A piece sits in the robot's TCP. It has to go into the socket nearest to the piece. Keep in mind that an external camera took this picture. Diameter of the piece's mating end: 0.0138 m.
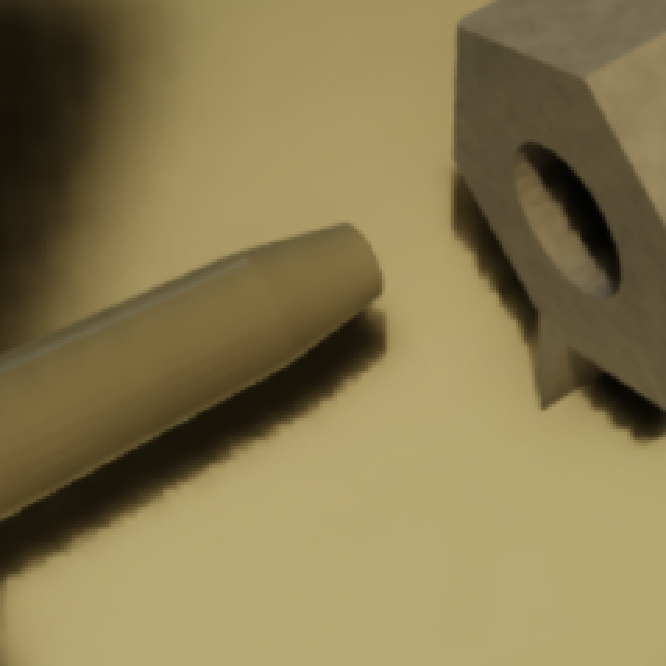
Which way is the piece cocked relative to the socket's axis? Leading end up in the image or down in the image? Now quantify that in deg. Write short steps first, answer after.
Leading end at (362, 259)
30 mm back along its center line: (97, 388)
If it were straight, that would be at (103, 405)
The difference has a component of 17.1 px up in the image
At about 10.37 px/mm, that's 17.1 / 10.37 = 1.6 mm
Its tail end leans asin(1.6 / 30) = 3° that way, so its leading end points down in the image
Final answer: 3° down
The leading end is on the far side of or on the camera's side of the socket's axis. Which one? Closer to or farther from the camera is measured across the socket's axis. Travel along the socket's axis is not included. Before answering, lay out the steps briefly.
Leading end at (362, 259), socket at (565, 221)
Gap along the axis ≈ 17.7 mm
Pushed straight in, it lands at (503, 179)
Its miss has a component of 32.6 px away from the camera
Scale that way ≈ 3.71 px/mm
Offset = 32.6 / 3.71 = 8.8 mm
Final answer: far side
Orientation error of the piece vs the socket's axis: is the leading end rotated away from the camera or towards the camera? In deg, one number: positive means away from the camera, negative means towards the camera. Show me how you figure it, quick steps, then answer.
If it were straight, the piece would be seen about 74° from end-on
It's seen about 71° from end-on
Its tail end leans 74 - 71 = 3° towards the camera, so its leading end points away from the camera
Final answer: 3
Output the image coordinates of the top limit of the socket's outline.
(521, 144)
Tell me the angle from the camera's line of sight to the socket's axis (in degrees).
67
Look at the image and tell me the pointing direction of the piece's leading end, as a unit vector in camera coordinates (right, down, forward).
[0.85, -0.42, 0.34]
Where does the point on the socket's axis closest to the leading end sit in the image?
(418, 306)
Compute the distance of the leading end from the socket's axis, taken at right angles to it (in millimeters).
11.1
